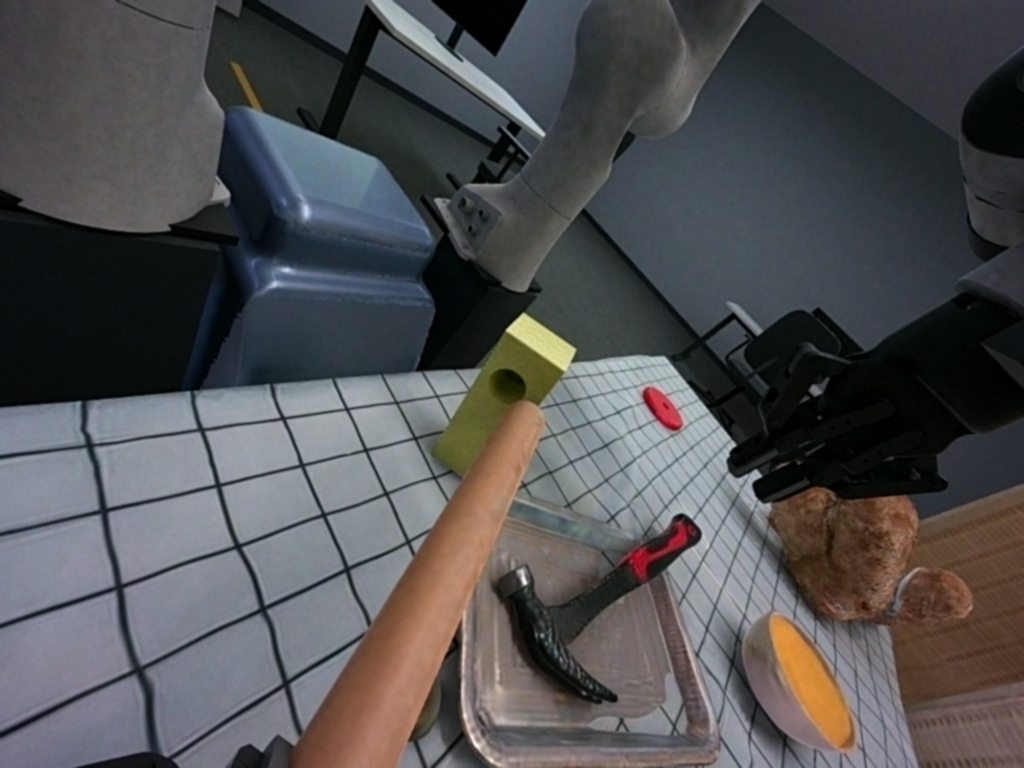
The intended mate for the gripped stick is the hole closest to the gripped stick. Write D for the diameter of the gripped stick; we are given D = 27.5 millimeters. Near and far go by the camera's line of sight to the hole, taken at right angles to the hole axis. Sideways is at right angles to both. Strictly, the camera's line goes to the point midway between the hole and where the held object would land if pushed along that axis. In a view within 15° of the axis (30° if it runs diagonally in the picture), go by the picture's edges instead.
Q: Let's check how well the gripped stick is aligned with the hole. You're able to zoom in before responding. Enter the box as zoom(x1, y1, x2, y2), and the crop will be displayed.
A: zoom(450, 310, 670, 530)
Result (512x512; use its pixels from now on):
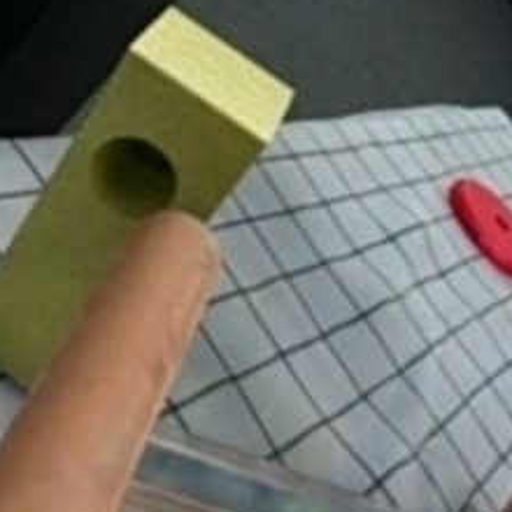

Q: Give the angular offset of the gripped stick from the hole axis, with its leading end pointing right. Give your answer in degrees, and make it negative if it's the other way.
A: -1

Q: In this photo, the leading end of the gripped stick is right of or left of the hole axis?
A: Right

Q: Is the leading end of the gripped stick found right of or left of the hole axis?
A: Right

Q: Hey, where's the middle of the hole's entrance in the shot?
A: (132, 179)

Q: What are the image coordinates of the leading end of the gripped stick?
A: (175, 251)

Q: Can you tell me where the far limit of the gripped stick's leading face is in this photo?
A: (153, 283)

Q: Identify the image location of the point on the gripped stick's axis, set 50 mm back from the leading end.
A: (117, 360)

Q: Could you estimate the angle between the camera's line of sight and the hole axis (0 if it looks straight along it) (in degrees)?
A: 33°

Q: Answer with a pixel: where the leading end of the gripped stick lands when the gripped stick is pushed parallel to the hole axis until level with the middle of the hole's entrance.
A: (200, 206)

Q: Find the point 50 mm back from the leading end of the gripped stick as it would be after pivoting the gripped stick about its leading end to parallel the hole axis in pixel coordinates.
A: (116, 357)
